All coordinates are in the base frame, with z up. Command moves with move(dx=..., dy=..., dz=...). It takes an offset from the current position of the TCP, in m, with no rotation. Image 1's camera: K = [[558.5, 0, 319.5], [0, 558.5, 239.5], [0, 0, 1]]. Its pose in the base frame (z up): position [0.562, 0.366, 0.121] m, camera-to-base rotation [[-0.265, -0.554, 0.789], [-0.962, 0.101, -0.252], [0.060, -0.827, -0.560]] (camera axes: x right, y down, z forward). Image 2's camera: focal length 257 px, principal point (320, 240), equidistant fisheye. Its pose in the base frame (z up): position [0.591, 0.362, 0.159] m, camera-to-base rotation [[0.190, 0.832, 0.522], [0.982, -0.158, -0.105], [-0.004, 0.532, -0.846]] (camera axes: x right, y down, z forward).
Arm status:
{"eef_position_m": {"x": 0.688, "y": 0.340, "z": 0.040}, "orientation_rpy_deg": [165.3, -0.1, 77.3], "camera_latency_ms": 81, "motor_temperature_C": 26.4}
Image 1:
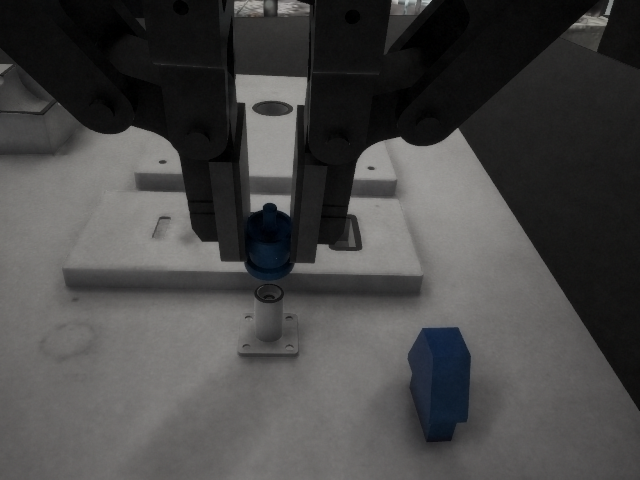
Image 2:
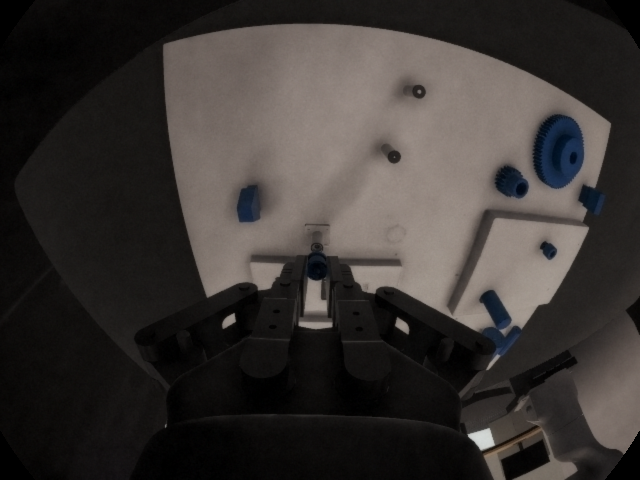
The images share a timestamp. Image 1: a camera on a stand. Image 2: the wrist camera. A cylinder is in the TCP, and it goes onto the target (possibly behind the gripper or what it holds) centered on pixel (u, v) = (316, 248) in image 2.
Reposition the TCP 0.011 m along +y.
move(dx=0.000, dy=0.011, dz=0.000)
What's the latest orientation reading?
[165.3, -0.1, 77.3]
